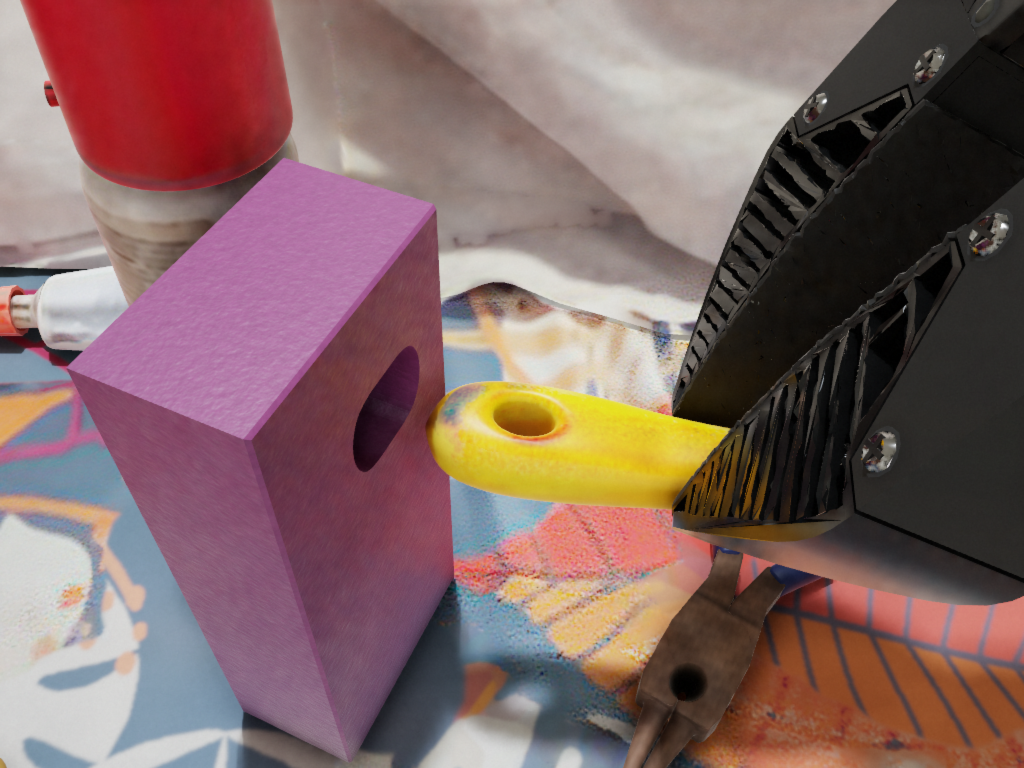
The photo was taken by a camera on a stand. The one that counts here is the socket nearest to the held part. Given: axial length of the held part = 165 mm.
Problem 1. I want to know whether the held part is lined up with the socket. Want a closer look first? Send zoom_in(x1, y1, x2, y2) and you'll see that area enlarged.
zoom_in(190, 228, 730, 768)
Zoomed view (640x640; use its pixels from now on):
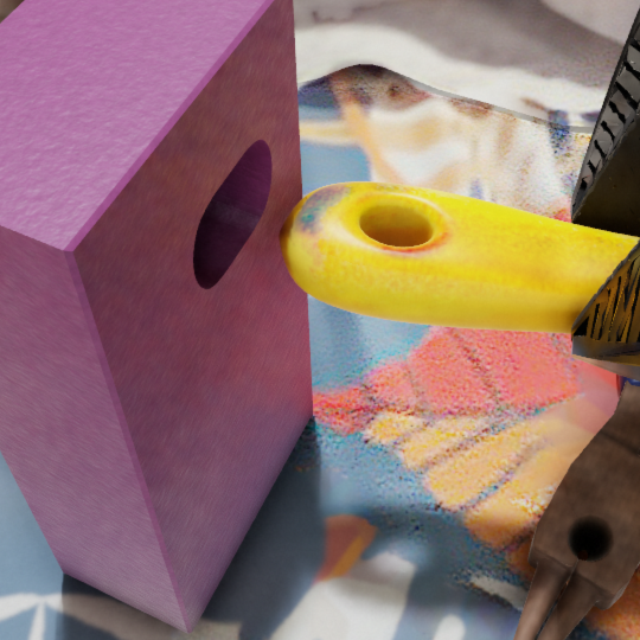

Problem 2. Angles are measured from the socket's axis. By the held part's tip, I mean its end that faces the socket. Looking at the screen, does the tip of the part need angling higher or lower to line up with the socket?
Higher

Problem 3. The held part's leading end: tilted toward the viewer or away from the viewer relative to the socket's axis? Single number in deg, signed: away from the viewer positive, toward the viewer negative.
-14

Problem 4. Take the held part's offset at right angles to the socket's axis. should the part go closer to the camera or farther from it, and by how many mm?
closer to the camera, 14 mm

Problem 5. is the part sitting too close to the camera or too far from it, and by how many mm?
too far from the camera, 14 mm

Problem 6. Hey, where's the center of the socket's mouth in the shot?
(234,214)

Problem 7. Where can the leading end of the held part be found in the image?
(278,234)

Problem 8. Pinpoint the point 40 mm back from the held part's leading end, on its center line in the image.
(557,277)

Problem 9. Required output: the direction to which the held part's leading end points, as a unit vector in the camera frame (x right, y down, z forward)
[-0.99, -0.15, -0.01]

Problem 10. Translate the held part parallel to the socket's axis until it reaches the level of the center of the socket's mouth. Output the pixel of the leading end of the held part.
(266,229)
